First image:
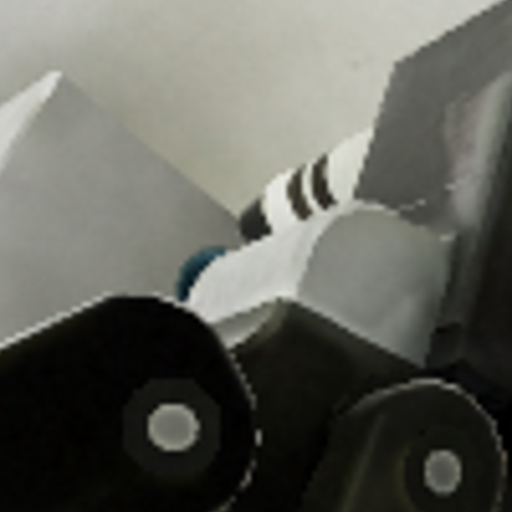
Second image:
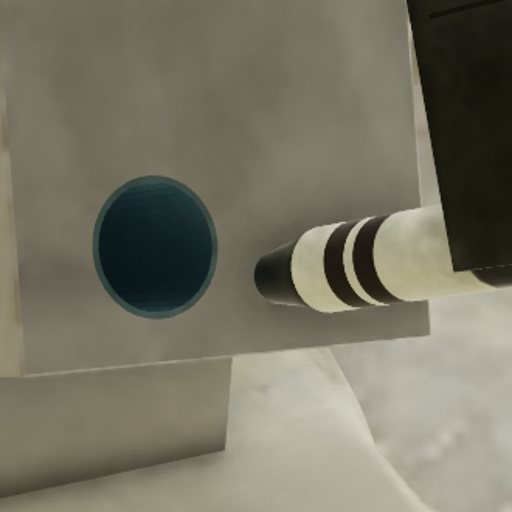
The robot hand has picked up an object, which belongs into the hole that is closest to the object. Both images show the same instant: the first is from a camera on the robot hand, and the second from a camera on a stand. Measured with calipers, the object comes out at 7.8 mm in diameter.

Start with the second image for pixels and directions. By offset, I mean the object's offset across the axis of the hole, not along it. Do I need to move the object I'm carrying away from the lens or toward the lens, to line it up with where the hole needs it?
I need to move it toward the lens.
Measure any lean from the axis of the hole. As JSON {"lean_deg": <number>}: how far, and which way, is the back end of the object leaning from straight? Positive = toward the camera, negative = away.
{"lean_deg": -4.0}
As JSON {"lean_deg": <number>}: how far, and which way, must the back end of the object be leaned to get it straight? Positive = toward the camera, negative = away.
{"lean_deg": 4.0}
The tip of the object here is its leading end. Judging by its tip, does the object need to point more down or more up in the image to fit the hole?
up
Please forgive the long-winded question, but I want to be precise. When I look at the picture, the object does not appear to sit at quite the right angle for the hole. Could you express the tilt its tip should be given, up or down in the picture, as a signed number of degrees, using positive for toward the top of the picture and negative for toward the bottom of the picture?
+3.1°
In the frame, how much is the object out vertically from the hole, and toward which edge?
3.8 mm, toward the bottom edge
